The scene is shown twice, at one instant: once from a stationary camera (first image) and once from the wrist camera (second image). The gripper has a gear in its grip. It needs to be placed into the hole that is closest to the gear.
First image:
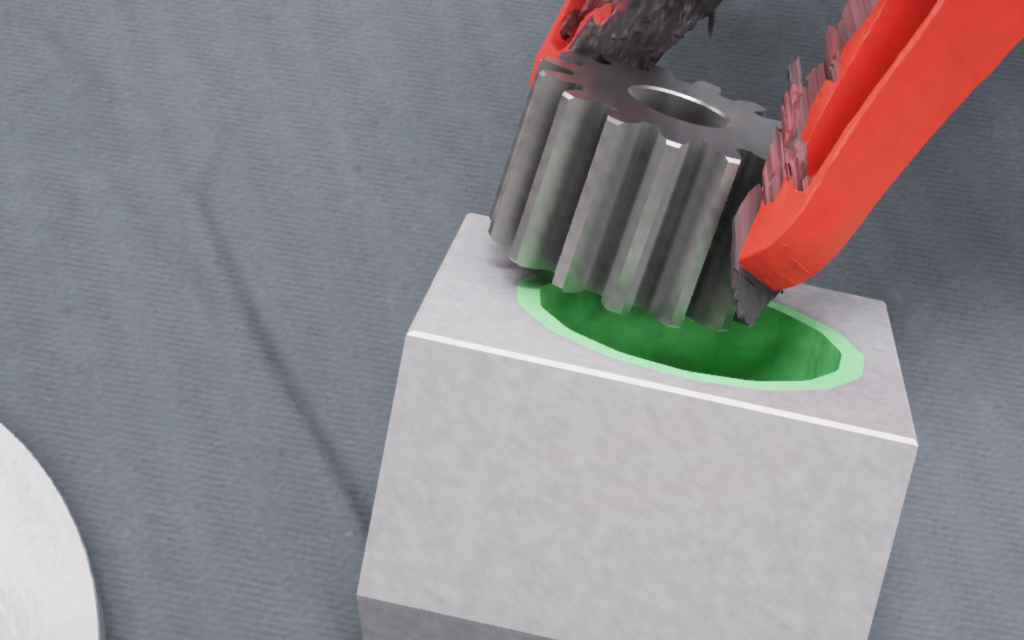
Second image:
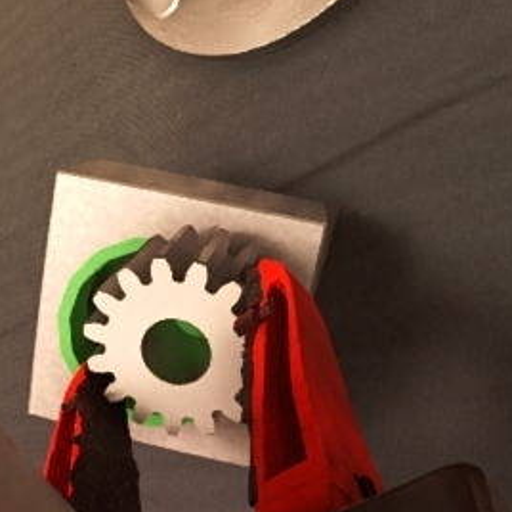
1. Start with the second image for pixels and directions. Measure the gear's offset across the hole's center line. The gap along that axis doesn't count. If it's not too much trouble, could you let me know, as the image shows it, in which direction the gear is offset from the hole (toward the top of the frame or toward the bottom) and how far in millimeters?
Toward the top of the frame, 8.7 mm

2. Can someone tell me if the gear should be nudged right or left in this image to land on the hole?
It should be nudged left.

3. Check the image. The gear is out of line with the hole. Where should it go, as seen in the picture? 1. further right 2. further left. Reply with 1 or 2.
2

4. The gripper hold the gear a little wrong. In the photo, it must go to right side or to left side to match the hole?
Left side

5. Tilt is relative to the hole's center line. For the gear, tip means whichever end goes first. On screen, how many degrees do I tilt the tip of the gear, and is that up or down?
6°, down

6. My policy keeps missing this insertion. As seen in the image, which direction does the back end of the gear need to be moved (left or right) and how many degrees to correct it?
Right, 4 degrees
